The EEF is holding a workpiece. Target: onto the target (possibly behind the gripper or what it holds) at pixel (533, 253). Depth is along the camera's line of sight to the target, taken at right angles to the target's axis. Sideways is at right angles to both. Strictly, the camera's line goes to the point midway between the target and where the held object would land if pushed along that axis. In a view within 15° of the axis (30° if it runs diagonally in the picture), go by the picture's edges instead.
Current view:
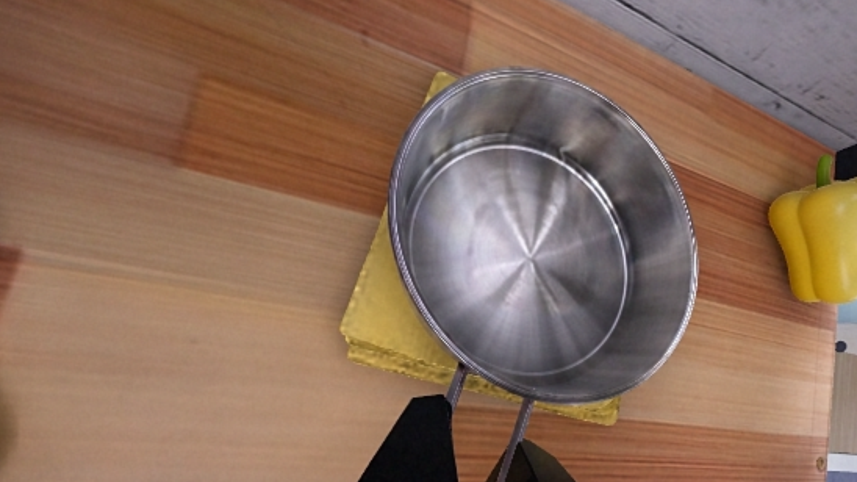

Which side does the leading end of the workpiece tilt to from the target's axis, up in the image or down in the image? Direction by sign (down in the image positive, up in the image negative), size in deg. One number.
4
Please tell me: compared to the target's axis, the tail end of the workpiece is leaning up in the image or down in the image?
Up
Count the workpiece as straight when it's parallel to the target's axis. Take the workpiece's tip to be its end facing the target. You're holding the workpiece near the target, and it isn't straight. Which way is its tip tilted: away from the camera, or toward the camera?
toward
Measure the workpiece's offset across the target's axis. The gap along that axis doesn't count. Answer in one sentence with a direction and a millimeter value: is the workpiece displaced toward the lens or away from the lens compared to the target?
It is displaced 5.5 mm toward the lens.
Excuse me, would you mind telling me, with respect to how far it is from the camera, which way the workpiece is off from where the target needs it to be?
Too near the camera
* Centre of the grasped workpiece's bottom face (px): [530, 257]
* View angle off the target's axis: 24°
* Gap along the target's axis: 8.8 mm
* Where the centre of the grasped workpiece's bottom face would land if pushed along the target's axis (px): [521, 261]
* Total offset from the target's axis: 5.6 mm
